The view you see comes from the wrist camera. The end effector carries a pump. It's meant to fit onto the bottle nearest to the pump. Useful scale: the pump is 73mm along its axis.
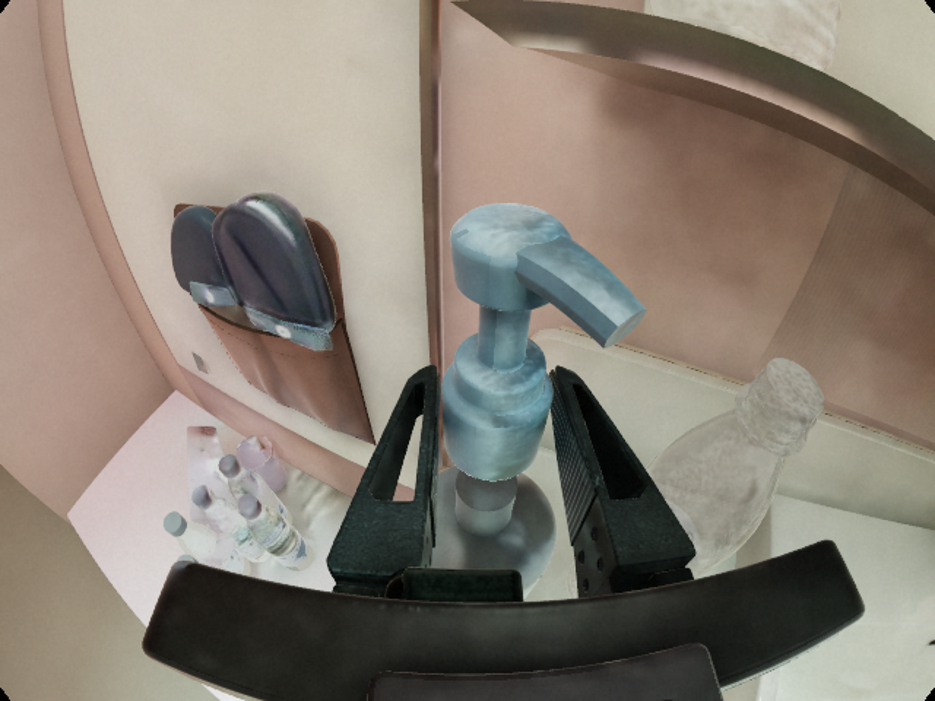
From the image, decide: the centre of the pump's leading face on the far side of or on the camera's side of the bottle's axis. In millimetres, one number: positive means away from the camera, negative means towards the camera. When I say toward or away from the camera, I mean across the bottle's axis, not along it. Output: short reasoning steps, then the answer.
Bottom at (491, 440), bottle at (486, 483)
Gap along the axis ≈ 32.2 mm
Pushed straight on, it lands at (486, 487)
Its miss has a component of 4.1 px towards the camera
Scale that way ≈ 2.31 px/mm
Offset = 4.1 / 2.31 = 1.8 mm
So: -1.8
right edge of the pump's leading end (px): (539, 445)
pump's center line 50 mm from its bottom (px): (505, 309)
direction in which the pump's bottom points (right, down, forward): [-0.02, 0.74, 0.68]
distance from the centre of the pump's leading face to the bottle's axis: 1.8 mm
